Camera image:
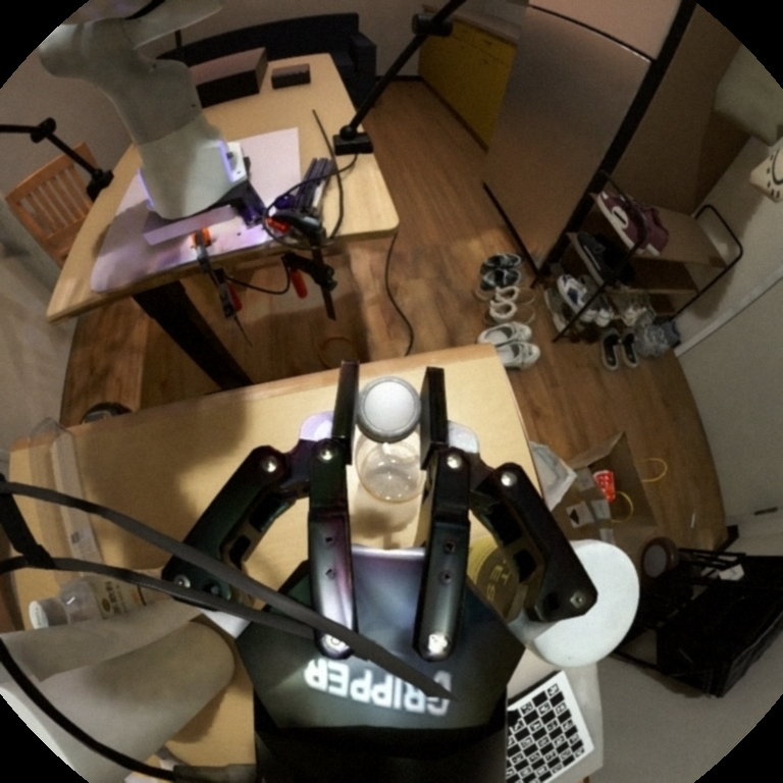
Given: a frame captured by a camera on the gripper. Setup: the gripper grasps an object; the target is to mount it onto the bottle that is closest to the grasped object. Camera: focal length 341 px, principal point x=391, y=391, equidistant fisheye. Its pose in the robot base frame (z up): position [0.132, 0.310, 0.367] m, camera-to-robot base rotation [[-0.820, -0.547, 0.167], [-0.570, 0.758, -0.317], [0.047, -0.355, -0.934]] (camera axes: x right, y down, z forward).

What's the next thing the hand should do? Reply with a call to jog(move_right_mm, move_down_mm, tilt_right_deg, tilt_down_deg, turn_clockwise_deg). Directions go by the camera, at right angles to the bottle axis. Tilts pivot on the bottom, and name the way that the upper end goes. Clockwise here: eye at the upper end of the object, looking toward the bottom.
jog(11.4, 1.6, -1, -8, 0)
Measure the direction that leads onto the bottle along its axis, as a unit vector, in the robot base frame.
[0.00, 0.00, -1.00]
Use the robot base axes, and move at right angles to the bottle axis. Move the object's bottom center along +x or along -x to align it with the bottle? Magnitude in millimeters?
-x, 10 mm
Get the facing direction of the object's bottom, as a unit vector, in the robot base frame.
[0.10, -0.11, -0.99]
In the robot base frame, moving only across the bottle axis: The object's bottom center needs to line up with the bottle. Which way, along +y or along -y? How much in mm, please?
-y, 5 mm
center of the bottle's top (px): x=403, y=440
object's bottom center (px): x=387, y=410
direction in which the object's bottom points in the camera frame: [-0.07, 0.21, 0.97]
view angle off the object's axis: 9.8°
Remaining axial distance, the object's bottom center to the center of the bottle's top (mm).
Hard to tell when looking along the axis: about 44 to 65 mm. A look from the side would help.
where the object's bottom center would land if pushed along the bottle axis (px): x=384, y=437
